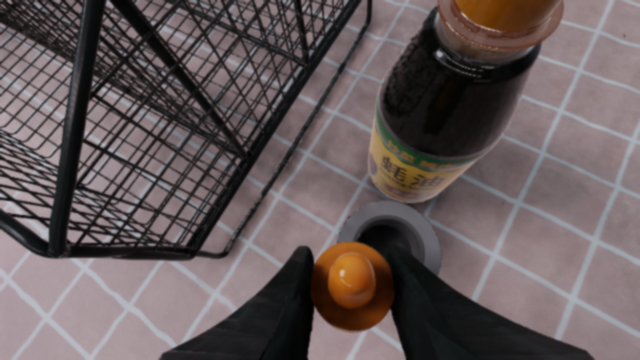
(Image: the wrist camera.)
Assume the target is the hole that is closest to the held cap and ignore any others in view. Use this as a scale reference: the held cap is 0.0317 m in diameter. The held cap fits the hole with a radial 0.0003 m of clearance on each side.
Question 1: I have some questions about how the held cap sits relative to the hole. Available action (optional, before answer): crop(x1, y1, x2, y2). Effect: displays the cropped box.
crop(210, 100, 470, 360)
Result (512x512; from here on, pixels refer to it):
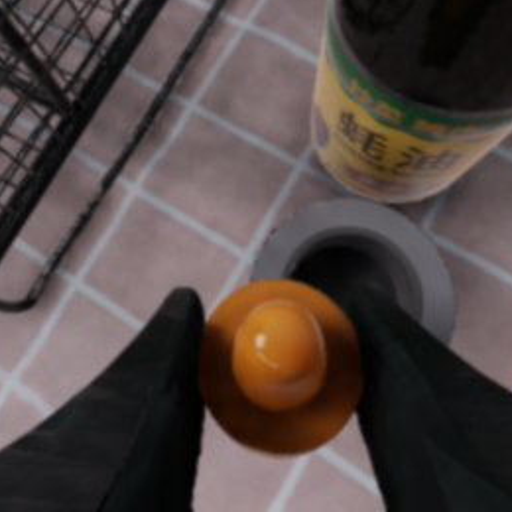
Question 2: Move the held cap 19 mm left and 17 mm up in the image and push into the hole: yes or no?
No. That move goes the wrong way. Swing the held cap's back end 9 degrees down in the image, pivoting on its leading end. Move the held cap 19 mm right and 17 mm up in the image. Then slide it straight in.
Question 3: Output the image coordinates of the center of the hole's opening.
(350, 296)
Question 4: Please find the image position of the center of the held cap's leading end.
(277, 371)
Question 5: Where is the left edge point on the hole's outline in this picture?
(287, 296)
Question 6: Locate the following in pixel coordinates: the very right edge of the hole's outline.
(415, 296)
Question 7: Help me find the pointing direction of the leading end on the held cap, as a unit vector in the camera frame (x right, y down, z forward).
[0.09, 0.44, 0.89]
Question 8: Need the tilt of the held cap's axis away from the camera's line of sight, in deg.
5
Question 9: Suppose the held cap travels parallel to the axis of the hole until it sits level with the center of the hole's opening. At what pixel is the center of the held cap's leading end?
(277, 364)
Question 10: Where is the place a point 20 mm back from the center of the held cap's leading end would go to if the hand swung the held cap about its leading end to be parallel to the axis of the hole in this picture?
(277, 380)
